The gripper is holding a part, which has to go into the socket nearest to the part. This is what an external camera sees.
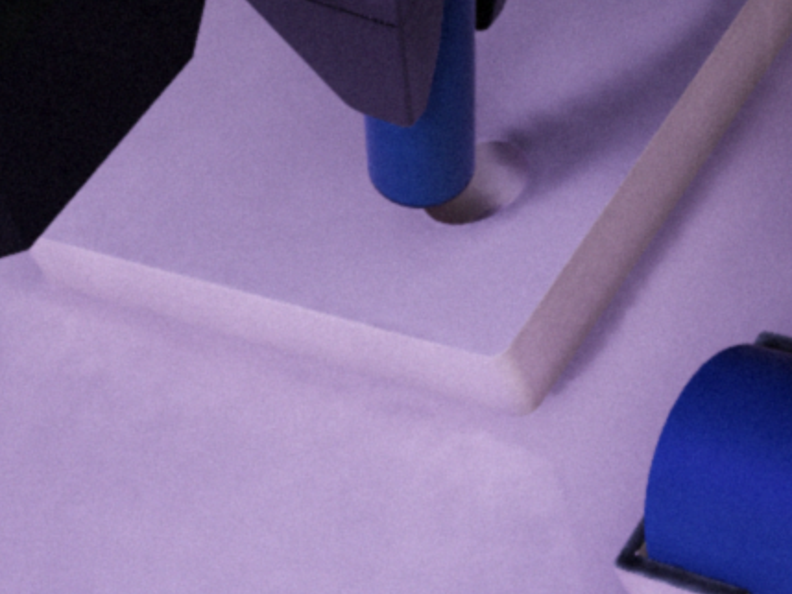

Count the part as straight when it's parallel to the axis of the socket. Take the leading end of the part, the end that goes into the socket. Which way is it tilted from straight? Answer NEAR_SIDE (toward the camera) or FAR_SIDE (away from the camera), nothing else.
FAR_SIDE
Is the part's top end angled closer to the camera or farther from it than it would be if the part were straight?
It's angled closer to the camera.
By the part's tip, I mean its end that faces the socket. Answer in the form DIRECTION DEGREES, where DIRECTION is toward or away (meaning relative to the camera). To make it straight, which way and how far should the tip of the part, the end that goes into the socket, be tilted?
toward 18
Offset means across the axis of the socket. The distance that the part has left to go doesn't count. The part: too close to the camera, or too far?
Too close
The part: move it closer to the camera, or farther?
Farther
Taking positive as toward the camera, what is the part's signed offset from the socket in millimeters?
+5.1 mm
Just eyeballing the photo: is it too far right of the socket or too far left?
It's too far left.
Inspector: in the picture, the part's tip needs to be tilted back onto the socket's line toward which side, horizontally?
Right
